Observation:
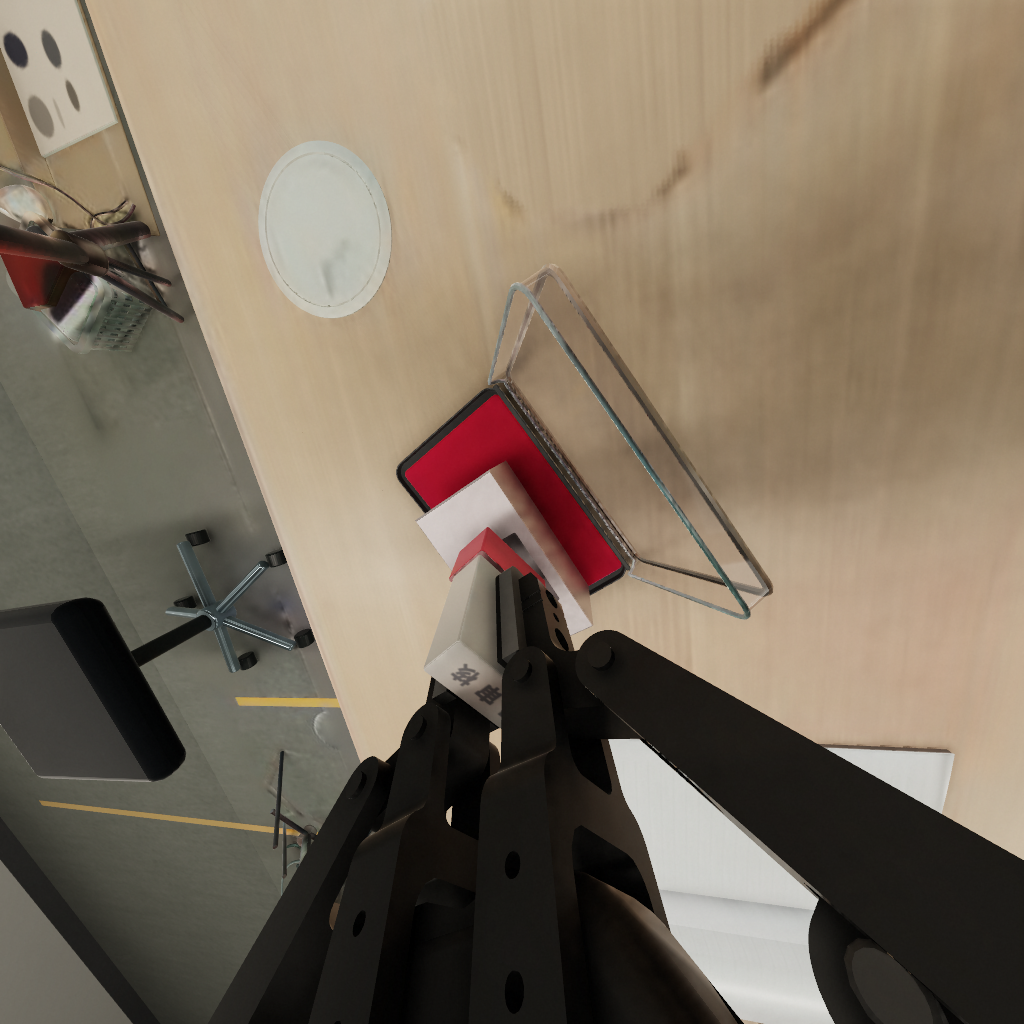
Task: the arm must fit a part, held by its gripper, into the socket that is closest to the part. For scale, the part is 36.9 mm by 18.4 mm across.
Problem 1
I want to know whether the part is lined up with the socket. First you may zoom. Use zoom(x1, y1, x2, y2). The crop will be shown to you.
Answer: zoom(370, 440, 680, 750)
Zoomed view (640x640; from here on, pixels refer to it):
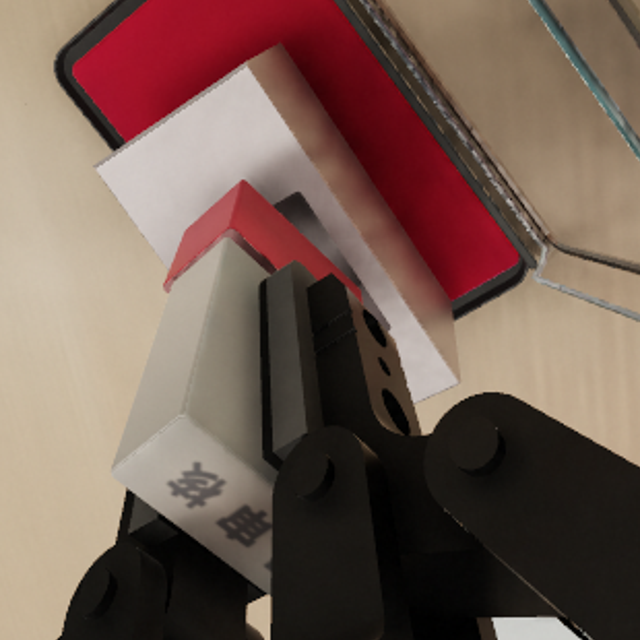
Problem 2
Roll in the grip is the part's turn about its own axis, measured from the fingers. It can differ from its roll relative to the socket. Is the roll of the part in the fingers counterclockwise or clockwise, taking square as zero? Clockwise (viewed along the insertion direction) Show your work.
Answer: Across its leading end, its midline runs from (212, 205) to (331, 315)
Square in the fingers, that would run from (220, 199) to (324, 320)
So it's rolled about 7° counterclockwise
Answer: counterclockwise
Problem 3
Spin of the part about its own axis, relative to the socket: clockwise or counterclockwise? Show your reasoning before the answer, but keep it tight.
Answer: Across its leading end, its midline runs from (212, 205) to (331, 315)
Matched to the socket, that would run from (223, 197) to (321, 322)
So it's rolled about 9° counterclockwise
Answer: counterclockwise
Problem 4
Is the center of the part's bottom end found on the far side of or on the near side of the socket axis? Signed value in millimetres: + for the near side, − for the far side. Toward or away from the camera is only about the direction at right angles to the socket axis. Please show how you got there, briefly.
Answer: Leading end at (274, 262), socket at (310, 280)
Gap along the axis ≈ 4.9 mm
Pushed straight in, it lands at (278, 252)
Its miss has a component of 13.9 px to the near side
Scale that way ≈ 4.04 px/mm
Offset = 13.9 / 4.04 = 3.4 mm
Answer: 3.4
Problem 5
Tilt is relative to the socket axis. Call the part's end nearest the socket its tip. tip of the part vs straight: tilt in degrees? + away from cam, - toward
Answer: -2°
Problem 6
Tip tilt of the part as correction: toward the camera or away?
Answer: As correction, the tip should be tilted 2° away from the camera.
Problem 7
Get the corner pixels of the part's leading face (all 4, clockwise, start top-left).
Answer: (182, 231), (243, 177), (362, 291), (301, 339)
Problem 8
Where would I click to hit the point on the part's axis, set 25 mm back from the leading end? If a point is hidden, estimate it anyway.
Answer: (266, 332)
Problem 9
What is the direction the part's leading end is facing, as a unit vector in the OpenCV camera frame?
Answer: [0.03, -0.34, 0.94]
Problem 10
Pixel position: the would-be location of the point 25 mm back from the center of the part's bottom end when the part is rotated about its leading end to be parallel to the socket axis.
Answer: (246, 321)
